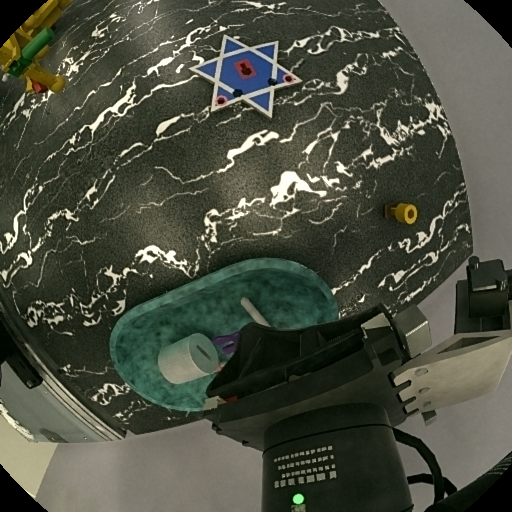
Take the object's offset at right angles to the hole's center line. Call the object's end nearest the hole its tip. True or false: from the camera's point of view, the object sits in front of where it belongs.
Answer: True
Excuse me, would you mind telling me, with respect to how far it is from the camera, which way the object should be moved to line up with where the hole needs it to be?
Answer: Farther from the camera
